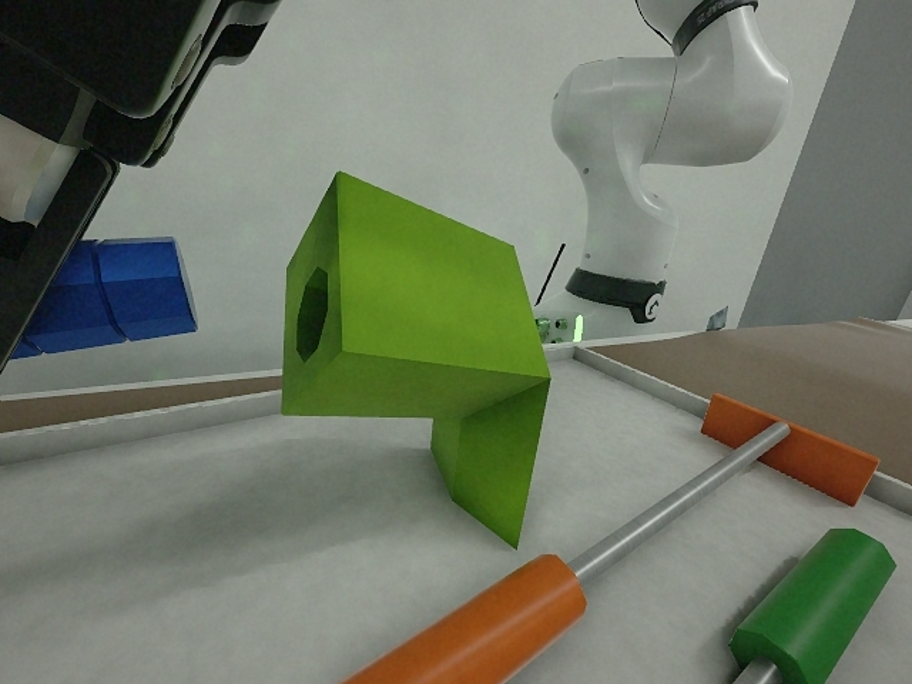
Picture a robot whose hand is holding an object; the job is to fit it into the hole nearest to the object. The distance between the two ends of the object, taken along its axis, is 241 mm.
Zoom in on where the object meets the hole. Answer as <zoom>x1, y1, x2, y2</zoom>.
<zoom>70, 150, 410, 490</zoom>
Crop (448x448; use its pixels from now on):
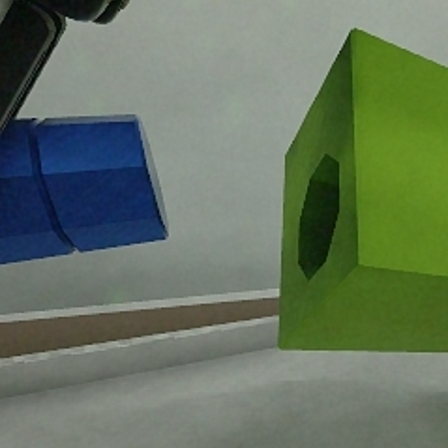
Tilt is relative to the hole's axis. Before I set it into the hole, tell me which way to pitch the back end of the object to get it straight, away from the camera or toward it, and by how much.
Toward the camera by 4°
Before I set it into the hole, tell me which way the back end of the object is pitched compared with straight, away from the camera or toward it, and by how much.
Away from the camera by 4°
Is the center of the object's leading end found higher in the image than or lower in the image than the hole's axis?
Higher
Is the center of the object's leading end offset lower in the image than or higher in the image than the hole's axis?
Higher
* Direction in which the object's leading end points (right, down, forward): [0.84, -0.19, 0.51]
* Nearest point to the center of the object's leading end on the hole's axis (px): (153, 186)
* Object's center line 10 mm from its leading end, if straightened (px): (56, 158)
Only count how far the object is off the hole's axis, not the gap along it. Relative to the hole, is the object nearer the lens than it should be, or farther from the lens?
Farther
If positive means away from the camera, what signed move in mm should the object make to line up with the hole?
-4.9 mm
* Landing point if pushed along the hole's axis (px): (310, 207)
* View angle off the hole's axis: 74°
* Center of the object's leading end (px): (154, 177)
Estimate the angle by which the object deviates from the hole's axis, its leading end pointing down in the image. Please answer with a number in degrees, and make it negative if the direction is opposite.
-20
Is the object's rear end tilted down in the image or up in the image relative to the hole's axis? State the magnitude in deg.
Down, 20°
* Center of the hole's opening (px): (317, 216)
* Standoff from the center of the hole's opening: 20.7 mm
